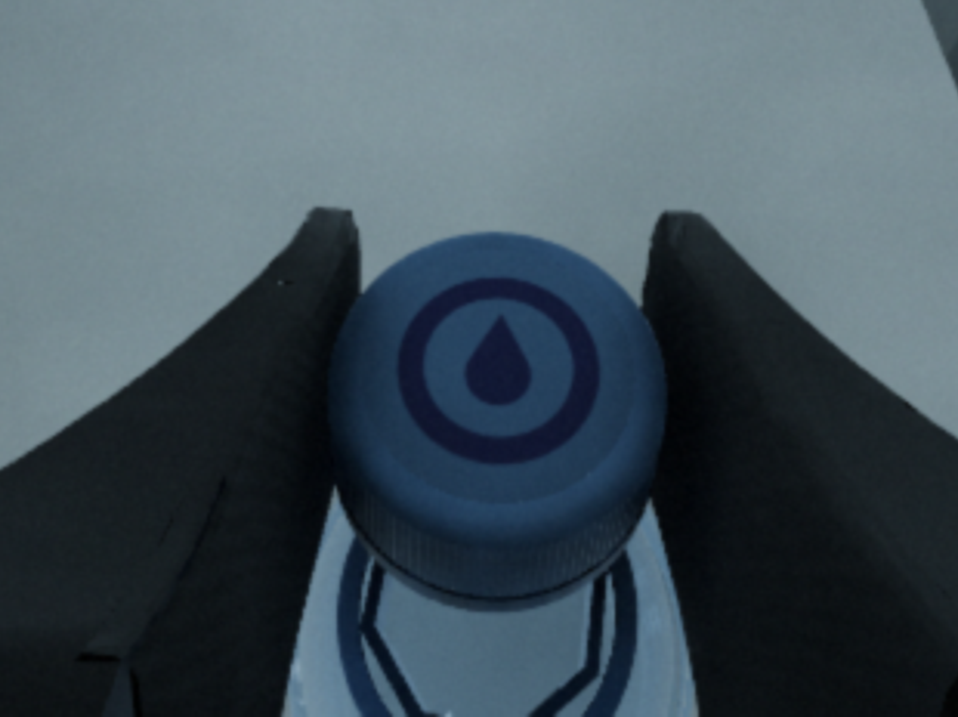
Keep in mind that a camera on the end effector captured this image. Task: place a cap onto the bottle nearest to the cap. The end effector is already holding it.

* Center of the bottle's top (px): (485, 593)
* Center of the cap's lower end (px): (493, 437)
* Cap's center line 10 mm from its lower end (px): (497, 383)
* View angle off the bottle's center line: 5°

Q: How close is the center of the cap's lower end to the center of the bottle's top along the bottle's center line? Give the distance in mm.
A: Can't tell exactly from nearly end-on: roughly 2 to 15 mm. A side view would settle it.
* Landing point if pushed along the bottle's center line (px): (494, 461)
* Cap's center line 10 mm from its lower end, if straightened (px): (492, 413)

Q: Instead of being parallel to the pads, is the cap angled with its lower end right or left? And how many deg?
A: Right, 1°

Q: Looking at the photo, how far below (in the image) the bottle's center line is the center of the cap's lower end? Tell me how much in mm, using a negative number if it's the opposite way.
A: -12.2

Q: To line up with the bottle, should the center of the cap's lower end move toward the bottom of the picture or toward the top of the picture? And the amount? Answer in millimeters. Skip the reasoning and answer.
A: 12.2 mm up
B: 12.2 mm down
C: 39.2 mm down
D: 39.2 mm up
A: B

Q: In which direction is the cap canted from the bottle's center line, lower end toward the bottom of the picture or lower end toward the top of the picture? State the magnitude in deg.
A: Down, 15°
